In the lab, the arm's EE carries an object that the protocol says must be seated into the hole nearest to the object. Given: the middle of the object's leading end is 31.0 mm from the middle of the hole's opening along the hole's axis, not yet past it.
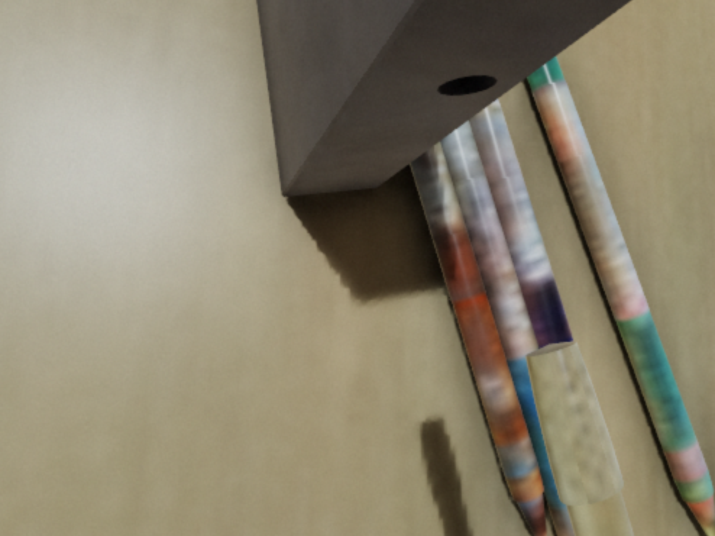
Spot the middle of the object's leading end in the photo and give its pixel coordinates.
(549, 344)
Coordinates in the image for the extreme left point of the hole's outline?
(437, 91)
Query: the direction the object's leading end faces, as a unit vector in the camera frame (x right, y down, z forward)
[-0.27, -0.95, 0.13]
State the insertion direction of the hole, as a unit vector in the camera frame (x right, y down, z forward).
[-0.17, -0.98, 0.12]
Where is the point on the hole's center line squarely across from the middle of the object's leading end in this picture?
(510, 343)
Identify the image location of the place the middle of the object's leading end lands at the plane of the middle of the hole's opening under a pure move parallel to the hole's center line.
(500, 63)
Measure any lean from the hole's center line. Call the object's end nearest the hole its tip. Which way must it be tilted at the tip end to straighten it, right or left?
right
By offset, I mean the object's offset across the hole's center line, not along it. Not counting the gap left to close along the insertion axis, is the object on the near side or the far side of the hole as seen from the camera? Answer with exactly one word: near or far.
near
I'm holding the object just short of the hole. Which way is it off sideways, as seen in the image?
Right.
